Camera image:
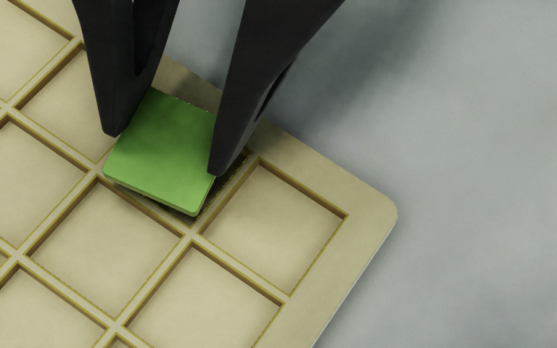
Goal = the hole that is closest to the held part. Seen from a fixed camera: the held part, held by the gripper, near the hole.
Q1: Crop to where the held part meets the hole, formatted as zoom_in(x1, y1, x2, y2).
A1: zoom_in(30, 20, 290, 280)
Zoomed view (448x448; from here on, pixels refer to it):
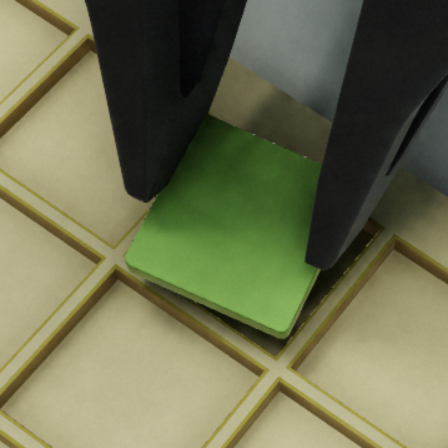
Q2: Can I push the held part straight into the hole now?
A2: Not yet. Swing the held part's back end 10° away from the camera, pivoting on its leading end. Roll it 12° clockwise, as seen from its back end. Shift the held part 1.8 mm right and 1.2 mm away from the camera. Then guide it straight in.
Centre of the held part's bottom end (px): (243, 229)
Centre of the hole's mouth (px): (256, 241)
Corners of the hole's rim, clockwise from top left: (237, 135), (380, 228), (275, 356), (127, 255)
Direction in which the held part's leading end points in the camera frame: [-0.09, 0.29, 0.95]
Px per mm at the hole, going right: 6.8
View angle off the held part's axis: 19°
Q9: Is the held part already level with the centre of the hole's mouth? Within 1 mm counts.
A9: No
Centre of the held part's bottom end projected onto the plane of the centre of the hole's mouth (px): (244, 249)
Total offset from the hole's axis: 2.1 mm
